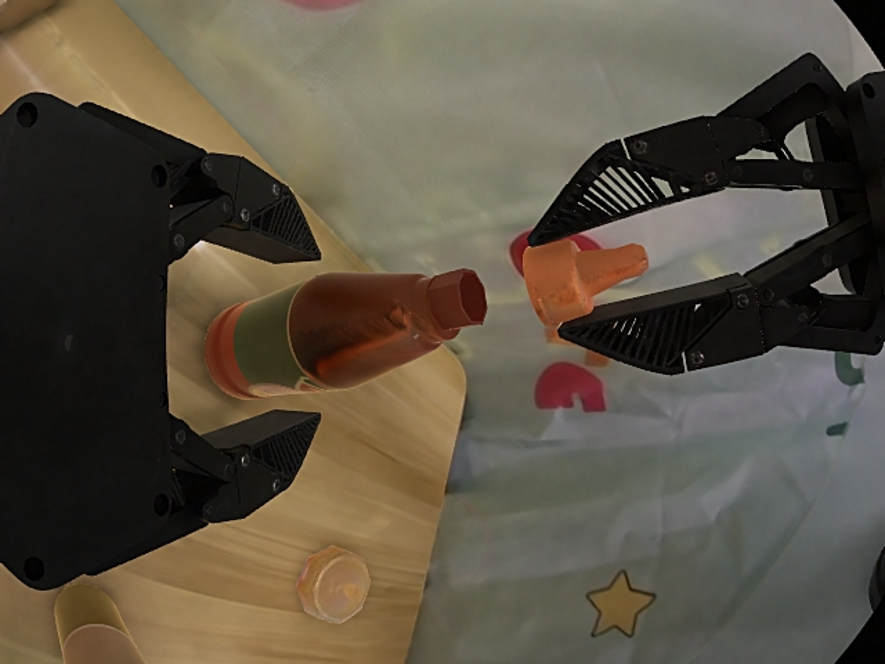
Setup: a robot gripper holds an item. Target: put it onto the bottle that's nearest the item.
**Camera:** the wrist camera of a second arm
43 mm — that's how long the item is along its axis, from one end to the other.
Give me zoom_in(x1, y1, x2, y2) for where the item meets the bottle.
zoom_in(380, 160, 730, 510)
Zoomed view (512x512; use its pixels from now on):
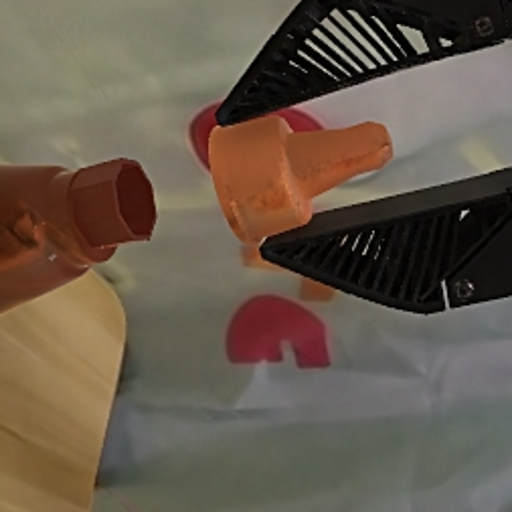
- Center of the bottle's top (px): (136, 199)
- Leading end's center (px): (233, 185)
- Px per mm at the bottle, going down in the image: 3.6
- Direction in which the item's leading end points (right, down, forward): [-0.82, 0.22, 0.53]
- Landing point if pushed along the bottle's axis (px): (138, 205)
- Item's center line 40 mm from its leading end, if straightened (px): (384, 155)

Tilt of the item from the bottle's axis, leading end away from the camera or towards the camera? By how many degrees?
Towards, 1.0°

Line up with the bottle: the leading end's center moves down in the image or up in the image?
Up

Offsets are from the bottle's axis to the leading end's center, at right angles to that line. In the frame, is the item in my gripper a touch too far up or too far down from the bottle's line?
down

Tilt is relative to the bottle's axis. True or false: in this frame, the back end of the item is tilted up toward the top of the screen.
True

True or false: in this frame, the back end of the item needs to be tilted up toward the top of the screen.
False

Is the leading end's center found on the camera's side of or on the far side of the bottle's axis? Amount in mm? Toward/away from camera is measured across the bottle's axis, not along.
Far side, 0.4 mm
